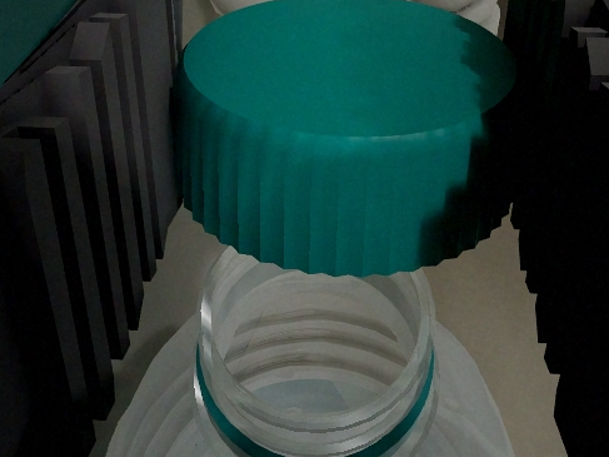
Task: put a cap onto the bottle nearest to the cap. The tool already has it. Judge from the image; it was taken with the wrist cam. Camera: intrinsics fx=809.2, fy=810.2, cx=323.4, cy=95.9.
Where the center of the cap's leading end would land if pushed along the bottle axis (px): (337, 286)
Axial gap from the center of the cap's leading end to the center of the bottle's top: 23.7 mm
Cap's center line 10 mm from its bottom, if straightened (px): (349, 98)
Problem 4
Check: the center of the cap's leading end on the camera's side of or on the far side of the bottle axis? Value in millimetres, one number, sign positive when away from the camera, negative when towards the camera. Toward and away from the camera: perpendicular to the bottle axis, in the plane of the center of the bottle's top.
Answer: 2.6
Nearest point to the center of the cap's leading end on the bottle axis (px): (318, 188)
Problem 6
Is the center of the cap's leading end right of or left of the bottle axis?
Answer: Right
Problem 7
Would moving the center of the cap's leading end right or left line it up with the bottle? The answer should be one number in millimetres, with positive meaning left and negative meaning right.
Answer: 2.4
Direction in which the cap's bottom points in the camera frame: [-0.02, 0.88, 0.47]
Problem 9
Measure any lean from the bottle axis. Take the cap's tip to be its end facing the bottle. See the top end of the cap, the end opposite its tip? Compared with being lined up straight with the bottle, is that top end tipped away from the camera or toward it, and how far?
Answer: Away from the camera, 21 degrees.
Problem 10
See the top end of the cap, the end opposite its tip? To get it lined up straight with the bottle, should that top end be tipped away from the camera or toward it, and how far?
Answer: Toward the camera, 21 degrees.
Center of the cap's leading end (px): (345, 166)
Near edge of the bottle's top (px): (309, 430)
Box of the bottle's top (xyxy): [195, 204, 437, 430]
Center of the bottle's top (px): (316, 306)
